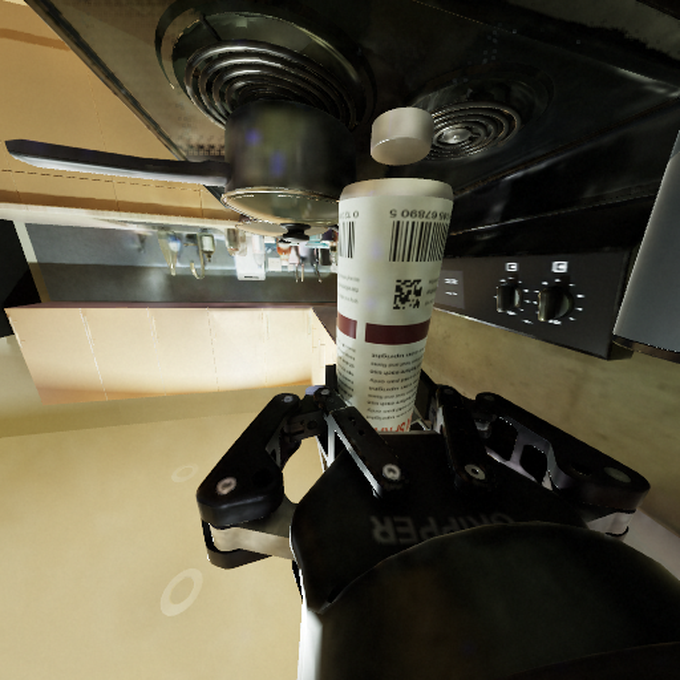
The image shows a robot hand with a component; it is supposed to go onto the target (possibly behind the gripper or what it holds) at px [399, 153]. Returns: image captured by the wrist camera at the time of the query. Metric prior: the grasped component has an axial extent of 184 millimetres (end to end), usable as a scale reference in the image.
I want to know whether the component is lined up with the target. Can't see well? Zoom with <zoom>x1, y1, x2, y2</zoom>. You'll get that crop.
<zoom>180, 60, 520, 400</zoom>
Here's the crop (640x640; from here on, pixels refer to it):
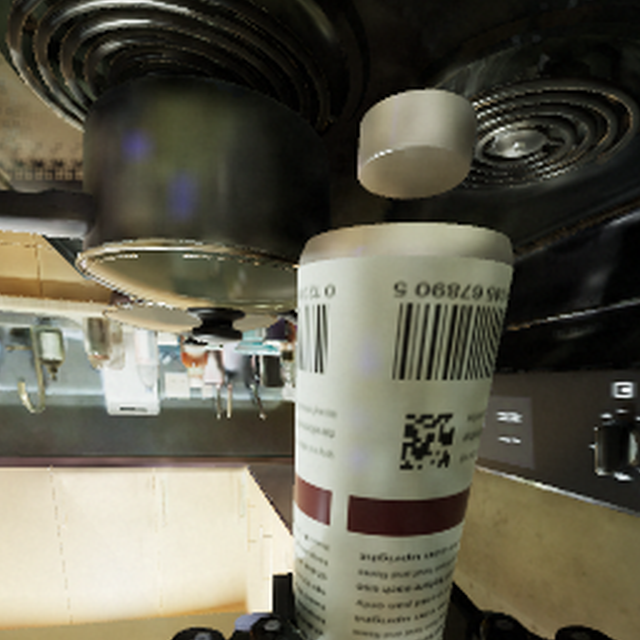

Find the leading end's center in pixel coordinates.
[404, 244]

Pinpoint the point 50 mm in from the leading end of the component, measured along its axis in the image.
[383, 441]

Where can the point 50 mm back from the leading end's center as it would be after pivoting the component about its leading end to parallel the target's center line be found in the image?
[385, 445]

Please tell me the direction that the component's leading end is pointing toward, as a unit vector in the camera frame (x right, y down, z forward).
[0.02, -0.91, -0.41]

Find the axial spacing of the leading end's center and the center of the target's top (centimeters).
1.32 cm

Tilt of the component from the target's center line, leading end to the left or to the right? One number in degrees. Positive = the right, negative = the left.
1

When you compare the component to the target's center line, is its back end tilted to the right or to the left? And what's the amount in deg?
left, 1 degree

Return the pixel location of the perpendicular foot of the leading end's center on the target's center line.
[405, 241]

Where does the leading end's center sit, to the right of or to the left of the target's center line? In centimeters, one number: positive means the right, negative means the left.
-0.04

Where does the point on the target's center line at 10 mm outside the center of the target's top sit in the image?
[407, 225]

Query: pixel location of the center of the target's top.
[412, 176]

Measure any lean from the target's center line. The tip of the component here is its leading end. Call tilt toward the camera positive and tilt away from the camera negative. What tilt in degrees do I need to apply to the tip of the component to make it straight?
-7°

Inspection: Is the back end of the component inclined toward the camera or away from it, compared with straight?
The back end is inclined 7° away from the camera.

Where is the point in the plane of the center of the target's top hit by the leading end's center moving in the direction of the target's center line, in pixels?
[409, 182]
